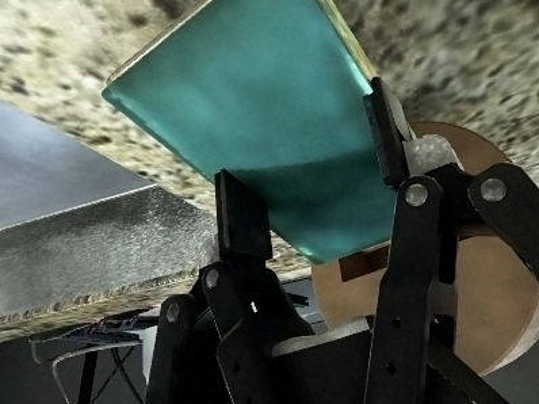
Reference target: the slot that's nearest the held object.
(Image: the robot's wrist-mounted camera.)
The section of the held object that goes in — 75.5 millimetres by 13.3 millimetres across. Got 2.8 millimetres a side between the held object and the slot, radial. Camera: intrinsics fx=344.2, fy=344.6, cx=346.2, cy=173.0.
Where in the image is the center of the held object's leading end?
[380, 232]

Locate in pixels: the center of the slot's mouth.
[399, 242]

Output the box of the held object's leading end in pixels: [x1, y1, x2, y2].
[317, 194, 457, 267]

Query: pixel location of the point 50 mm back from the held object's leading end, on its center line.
[320, 168]

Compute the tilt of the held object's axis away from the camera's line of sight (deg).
44 degrees

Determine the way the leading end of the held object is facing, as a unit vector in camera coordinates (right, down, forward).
[0.54, 0.61, 0.57]

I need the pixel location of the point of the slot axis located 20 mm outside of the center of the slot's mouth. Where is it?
[376, 237]

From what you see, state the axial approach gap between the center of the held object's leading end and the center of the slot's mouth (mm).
10 mm

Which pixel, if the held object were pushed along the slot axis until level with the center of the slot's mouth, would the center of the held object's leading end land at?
[392, 235]

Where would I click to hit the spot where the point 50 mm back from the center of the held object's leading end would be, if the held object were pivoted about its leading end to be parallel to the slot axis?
[305, 216]

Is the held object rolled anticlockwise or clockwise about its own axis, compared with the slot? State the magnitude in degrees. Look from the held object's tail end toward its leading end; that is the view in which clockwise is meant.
anticlockwise, 3 degrees

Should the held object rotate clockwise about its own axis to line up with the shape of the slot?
yes

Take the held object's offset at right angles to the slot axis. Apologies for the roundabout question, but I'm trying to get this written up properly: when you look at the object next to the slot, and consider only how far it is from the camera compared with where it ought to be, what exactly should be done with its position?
Move it closer to the camera

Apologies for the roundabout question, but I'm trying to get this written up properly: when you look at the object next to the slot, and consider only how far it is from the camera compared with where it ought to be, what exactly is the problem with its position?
It's too far from the camera

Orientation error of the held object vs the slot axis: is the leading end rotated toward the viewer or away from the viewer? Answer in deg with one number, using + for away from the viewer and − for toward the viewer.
-2

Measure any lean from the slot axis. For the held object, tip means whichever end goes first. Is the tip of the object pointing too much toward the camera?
Yes

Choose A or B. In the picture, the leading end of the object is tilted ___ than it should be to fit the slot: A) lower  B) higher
A

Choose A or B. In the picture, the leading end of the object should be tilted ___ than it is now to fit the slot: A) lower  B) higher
B

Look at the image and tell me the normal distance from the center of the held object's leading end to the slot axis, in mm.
6 mm
